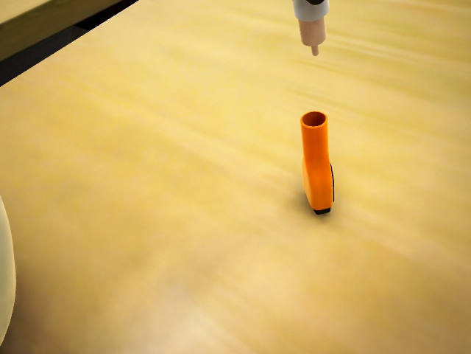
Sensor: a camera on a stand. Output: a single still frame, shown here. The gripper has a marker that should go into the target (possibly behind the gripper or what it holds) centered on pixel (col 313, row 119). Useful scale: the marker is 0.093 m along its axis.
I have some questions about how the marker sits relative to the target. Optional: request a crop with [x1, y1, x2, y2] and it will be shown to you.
[220, 0, 460, 240]
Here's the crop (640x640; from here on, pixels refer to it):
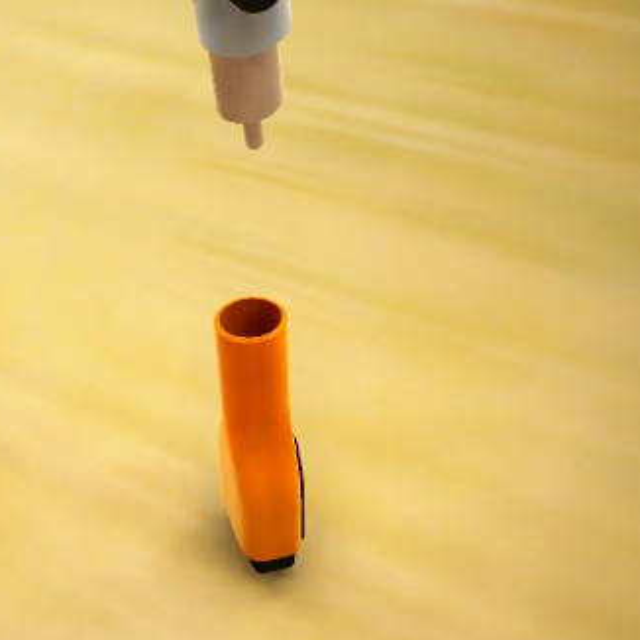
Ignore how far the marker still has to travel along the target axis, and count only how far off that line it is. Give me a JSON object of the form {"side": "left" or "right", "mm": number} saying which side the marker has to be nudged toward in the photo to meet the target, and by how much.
{"side": "left", "mm": 1.8}
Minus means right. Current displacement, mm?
-1.8 mm
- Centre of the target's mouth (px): (250, 317)
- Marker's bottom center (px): (255, 147)
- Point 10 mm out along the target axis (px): (247, 260)
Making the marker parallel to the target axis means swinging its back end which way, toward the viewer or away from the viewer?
Away
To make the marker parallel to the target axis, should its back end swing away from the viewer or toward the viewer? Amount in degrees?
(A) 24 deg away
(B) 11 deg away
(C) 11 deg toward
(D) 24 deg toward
B
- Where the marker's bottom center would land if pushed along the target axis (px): (263, 330)
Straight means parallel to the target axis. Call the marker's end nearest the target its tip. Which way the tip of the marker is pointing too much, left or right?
It points too much to the right.
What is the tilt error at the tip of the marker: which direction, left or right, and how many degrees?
Right, 4°
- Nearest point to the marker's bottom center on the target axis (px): (240, 136)
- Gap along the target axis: 29.0 mm
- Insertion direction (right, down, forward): [0.17, 0.68, 0.71]
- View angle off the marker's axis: 48 deg
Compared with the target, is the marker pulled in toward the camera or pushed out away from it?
Pulled in
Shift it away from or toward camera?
Away
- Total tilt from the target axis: 11 deg
